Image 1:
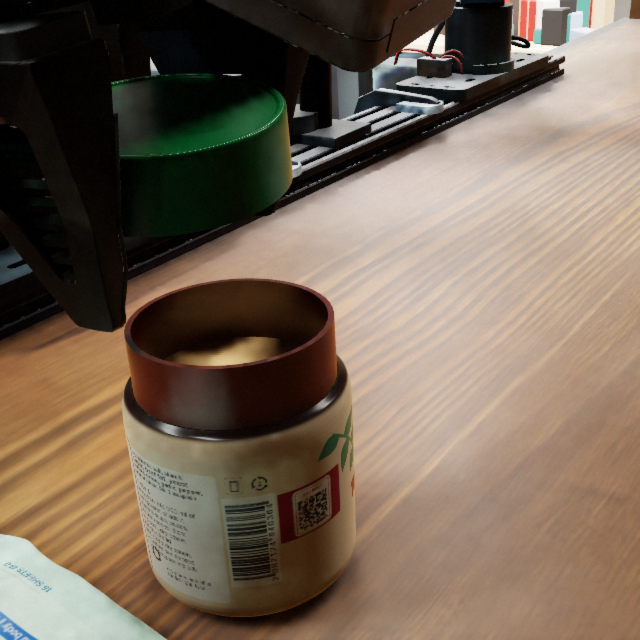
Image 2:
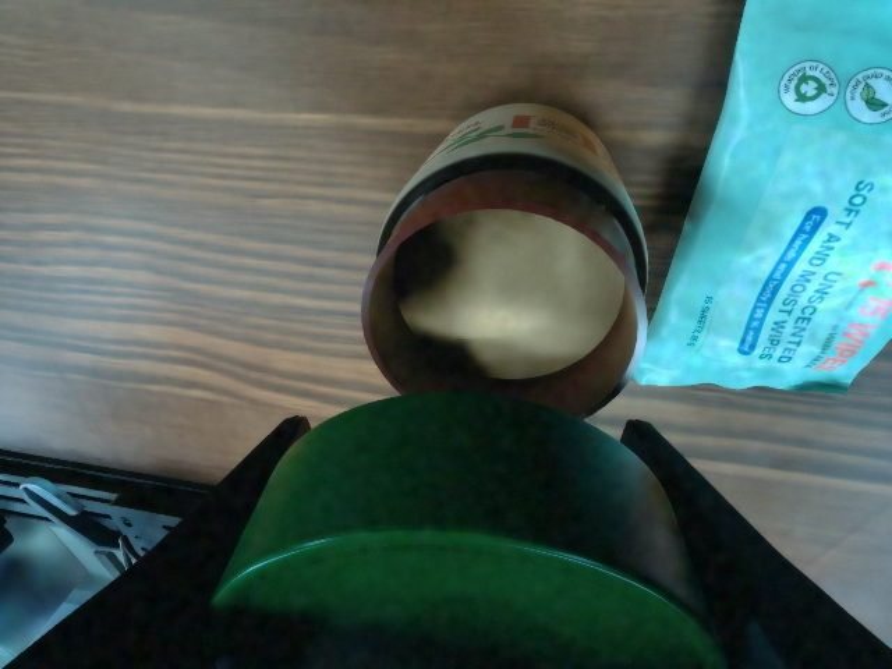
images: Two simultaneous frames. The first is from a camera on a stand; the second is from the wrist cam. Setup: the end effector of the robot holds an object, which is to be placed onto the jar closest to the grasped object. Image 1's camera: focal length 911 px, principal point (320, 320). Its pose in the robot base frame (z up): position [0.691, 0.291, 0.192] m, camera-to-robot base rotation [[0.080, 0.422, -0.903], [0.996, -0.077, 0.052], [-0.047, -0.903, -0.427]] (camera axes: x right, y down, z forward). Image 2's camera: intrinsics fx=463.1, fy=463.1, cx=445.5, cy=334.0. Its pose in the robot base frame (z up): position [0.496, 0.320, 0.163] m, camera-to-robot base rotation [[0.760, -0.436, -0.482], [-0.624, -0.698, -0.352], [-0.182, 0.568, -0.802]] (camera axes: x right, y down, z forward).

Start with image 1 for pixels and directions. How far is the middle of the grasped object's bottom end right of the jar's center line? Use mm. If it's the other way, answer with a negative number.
-12
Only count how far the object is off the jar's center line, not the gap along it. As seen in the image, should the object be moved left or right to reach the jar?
Right
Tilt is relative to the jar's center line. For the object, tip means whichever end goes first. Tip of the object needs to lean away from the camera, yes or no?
No
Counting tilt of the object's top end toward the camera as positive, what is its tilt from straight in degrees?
7°
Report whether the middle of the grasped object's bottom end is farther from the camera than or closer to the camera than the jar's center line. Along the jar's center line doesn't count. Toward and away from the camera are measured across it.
Farther
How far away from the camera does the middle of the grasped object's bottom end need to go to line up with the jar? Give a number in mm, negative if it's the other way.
-13
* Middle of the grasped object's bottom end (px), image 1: (171, 182)
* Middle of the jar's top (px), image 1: (229, 318)
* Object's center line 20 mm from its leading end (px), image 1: (161, 112)
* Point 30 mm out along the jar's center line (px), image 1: (220, 217)
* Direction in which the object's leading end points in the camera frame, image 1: [0.05, 0.85, 0.53]
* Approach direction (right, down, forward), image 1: [0.05, 0.90, 0.43]
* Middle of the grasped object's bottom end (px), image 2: (462, 549)
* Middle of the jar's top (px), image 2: (495, 338)
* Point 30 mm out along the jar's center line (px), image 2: (477, 447)
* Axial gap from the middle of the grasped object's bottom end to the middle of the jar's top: 37 mm
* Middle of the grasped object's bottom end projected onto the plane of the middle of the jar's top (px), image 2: (487, 398)
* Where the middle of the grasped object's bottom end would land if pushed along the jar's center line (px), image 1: (186, 304)
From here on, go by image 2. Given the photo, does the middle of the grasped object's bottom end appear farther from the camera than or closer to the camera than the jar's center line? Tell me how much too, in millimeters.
Farther, 18 mm
